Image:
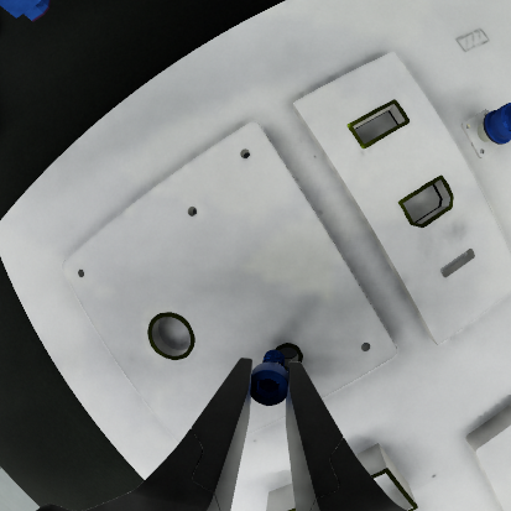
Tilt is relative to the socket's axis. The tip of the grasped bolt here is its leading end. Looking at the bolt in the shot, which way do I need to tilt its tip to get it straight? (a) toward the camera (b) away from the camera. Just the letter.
a

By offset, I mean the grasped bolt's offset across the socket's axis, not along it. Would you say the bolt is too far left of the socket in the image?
Yes

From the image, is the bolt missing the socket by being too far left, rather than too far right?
Yes
